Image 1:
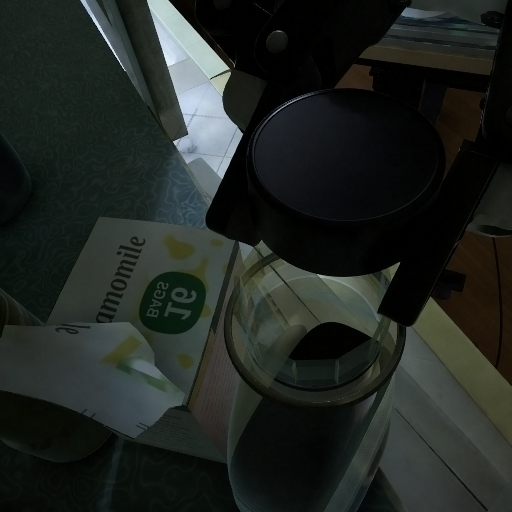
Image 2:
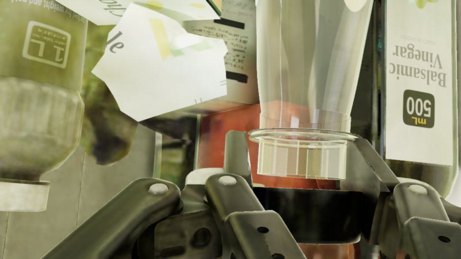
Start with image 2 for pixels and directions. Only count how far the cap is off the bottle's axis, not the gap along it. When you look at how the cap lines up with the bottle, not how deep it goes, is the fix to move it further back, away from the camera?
Yes
